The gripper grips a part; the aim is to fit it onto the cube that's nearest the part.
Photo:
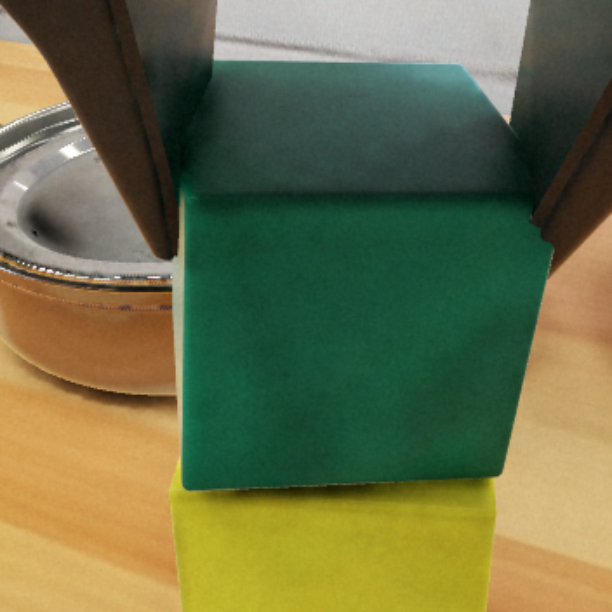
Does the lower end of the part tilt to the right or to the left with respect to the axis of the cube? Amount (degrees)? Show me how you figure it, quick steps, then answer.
Lower end at [321, 385]
20 mm back along its center line: [338, 210]
If it were straight, that would be at [319, 209]
The difference has a component of 19.6 px to the right
At about 11.06 px/mm, that's 19.6 / 11.06 = 1.8 mm
Its upper end leans asin(1.8 / 20) = 5° that way, so its lower end points to the left
So: Left, 5°

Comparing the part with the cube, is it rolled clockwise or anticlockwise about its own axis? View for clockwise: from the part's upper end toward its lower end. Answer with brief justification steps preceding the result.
Across its lower end, its midline runs from [176, 389] to [460, 381]
Matched to the cube, that would run from [179, 368] to [466, 402]
So it's rolled about 14° anticlockwise
So: Anticlockwise

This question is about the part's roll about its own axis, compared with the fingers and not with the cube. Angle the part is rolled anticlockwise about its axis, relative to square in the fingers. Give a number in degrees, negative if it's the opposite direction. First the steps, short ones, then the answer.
Across its lower end, its midline runs from [176, 389] to [460, 381]
Square in the fingers, that would run from [178, 369] to [465, 401]
So it's rolled about 13° anticlockwise
So: 13

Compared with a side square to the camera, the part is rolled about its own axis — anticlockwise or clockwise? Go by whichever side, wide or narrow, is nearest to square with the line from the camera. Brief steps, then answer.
Across its lower end, its midline runs from [176, 389] to [460, 381]
Square to the camera, that would run from [178, 370] to [465, 400]
So it's rolled about 12° anticlockwise
So: Anticlockwise

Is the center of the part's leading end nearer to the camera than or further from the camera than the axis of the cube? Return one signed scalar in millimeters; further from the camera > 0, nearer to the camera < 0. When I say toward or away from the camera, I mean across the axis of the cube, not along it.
-0.1

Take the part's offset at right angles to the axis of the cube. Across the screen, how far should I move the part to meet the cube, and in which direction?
1.9 mm to the right

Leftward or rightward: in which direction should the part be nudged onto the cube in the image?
Rightward

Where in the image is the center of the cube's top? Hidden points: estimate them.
[340, 397]

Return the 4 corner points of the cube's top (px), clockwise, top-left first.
[220, 311], [481, 321], [499, 513], [164, 492]

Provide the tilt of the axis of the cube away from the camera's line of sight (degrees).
52°

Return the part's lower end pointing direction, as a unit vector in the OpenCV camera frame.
[-0.06, 0.86, 0.51]

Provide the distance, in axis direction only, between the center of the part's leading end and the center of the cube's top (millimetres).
1.7 mm

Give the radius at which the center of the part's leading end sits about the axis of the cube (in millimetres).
1.9 mm
